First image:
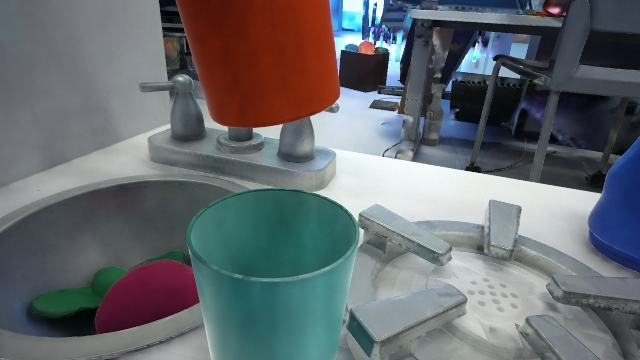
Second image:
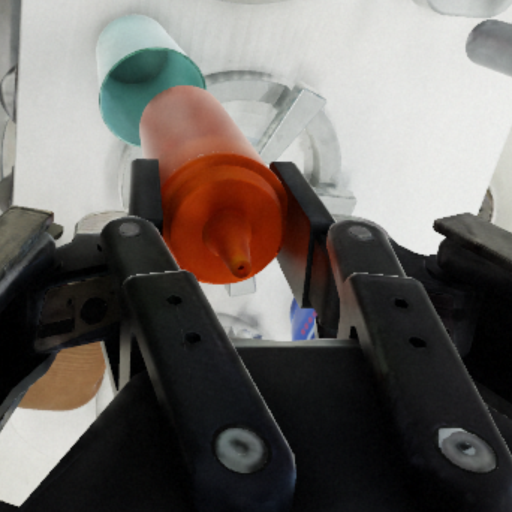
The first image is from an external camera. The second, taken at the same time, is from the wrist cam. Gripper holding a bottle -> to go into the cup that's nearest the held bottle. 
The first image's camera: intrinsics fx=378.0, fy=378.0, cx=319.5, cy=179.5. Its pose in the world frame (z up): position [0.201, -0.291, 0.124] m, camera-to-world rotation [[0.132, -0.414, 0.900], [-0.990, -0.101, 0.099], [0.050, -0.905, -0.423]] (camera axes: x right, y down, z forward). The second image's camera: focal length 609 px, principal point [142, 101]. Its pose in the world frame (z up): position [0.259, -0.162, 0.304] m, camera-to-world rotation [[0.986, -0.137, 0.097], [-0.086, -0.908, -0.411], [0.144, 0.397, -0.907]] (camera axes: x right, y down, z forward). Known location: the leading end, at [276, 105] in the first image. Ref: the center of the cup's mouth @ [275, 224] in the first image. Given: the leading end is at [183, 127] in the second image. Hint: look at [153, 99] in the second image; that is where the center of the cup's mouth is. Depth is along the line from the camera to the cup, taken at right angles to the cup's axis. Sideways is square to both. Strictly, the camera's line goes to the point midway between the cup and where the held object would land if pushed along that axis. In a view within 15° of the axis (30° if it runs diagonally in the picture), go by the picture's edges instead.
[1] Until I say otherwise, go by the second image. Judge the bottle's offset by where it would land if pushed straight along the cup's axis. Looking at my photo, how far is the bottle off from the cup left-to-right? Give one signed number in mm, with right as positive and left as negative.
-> +6.4 mm

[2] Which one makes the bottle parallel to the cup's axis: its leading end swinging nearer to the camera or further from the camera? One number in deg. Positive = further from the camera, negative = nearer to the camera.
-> -11

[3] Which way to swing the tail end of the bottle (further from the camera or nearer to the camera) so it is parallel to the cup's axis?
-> Further

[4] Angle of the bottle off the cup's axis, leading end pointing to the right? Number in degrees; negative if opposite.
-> +1

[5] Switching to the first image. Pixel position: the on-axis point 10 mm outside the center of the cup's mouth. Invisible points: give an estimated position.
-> [275, 193]

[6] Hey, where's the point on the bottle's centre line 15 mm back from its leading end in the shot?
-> [264, 45]

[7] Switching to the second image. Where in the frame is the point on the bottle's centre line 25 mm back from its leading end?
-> [191, 147]

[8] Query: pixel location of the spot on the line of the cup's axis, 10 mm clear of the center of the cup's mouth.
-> [157, 109]

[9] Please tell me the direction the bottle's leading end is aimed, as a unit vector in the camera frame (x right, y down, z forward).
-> [-0.05, -0.23, 0.97]

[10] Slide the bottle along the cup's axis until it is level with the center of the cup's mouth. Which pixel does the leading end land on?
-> [168, 95]

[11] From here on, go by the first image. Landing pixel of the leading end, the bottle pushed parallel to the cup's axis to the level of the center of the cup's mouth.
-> [276, 213]

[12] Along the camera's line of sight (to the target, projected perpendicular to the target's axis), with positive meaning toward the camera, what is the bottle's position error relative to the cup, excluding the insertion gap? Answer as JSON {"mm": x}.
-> {"mm": -6.4}

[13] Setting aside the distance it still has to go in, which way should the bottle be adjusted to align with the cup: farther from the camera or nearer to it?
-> Nearer
